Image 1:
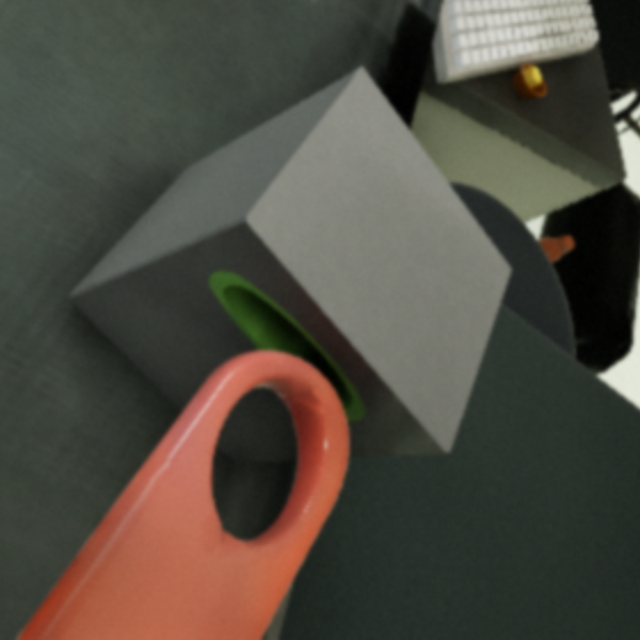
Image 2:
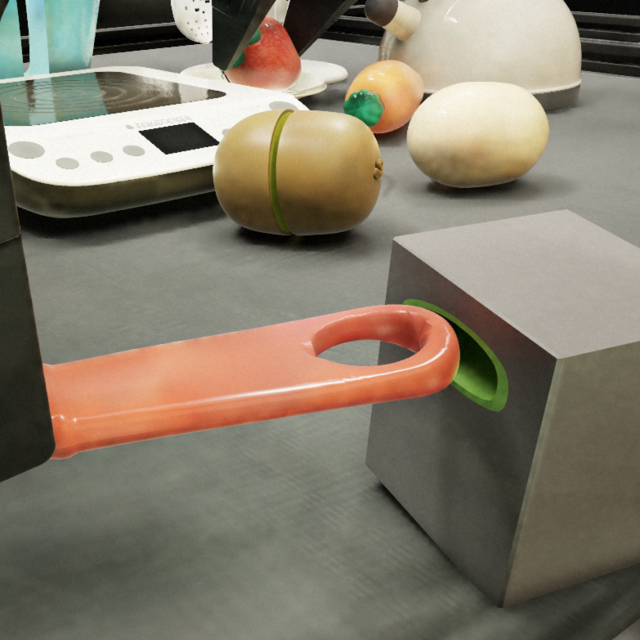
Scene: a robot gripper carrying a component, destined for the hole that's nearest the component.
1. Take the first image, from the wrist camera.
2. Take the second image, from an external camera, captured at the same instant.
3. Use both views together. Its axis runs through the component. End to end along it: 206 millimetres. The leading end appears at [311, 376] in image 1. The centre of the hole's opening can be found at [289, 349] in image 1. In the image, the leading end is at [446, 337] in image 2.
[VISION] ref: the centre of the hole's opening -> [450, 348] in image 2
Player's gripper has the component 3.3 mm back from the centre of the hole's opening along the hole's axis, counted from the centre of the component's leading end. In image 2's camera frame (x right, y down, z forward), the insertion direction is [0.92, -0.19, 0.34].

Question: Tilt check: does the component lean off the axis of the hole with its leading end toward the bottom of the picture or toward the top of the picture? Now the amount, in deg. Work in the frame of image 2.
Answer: 0.6 deg down

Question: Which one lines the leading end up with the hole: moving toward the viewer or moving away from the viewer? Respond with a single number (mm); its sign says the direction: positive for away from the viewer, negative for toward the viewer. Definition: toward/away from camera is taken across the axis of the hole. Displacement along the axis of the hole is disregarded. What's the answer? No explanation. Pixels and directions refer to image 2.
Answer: 4.8

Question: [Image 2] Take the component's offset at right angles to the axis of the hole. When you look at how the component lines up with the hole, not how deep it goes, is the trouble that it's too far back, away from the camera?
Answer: No

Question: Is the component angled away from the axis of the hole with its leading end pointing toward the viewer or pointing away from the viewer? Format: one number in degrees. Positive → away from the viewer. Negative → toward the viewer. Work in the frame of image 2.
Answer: -1.3

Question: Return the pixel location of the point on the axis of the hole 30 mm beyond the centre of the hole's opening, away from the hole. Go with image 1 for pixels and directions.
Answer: [176, 542]

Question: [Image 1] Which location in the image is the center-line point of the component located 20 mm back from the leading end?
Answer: [238, 503]

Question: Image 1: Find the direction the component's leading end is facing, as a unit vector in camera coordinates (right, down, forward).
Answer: [0.45, -0.59, 0.67]

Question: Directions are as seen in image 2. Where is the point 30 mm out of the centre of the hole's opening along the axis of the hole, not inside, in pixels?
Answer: [292, 382]

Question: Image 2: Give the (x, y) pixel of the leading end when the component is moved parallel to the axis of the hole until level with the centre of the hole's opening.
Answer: [463, 334]

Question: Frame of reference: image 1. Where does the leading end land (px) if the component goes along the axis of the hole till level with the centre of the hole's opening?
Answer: [321, 358]
